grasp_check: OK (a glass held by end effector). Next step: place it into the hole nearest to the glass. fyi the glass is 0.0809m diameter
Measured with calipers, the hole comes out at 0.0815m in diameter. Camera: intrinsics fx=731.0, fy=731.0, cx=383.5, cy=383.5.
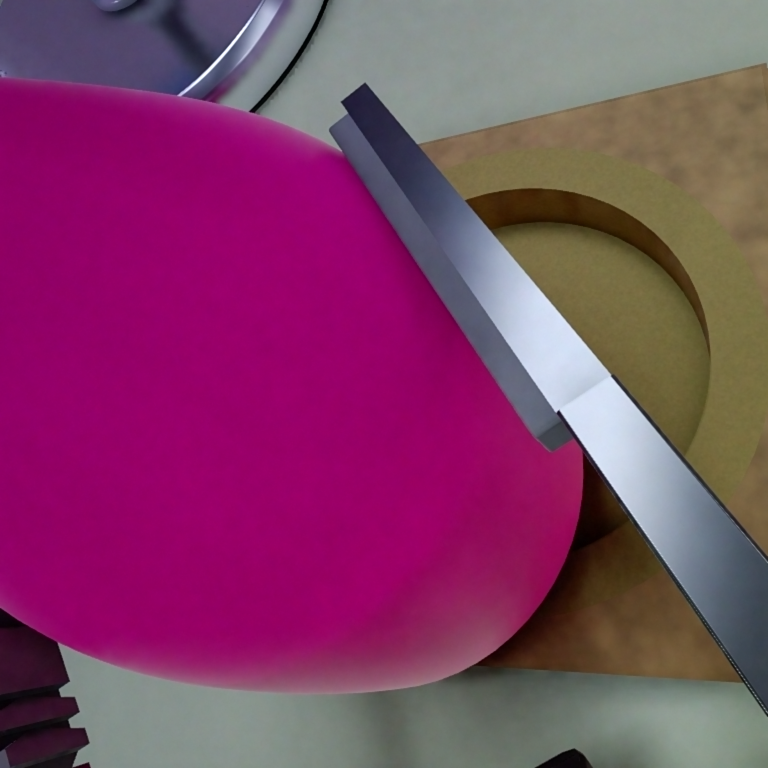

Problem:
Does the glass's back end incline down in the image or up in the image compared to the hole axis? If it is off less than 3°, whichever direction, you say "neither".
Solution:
neither
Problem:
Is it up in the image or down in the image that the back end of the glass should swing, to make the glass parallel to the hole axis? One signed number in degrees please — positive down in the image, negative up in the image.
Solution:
+1
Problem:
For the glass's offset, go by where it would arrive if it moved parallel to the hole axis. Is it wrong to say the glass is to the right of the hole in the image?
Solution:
Yes
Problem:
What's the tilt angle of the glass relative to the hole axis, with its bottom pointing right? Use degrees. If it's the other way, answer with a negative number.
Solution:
0
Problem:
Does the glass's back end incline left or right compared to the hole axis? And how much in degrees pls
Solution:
0°
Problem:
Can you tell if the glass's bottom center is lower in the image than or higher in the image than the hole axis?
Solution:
lower
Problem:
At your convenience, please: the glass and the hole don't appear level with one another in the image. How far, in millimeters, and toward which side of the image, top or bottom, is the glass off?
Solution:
Toward the bottom, 22.5 mm
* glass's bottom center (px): (380, 473)
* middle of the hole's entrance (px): (496, 363)
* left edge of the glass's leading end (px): (216, 488)
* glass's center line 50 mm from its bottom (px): (237, 402)
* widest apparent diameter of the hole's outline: 399 px
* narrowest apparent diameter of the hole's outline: 363 px
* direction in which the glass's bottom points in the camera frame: [0.41, 0.31, 0.86]
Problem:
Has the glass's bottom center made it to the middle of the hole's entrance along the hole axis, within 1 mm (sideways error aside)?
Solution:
no
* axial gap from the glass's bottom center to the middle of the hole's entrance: 6.1 mm
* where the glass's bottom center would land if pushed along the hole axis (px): (392, 479)
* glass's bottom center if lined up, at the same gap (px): (487, 353)
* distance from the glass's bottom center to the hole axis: 32.6 mm
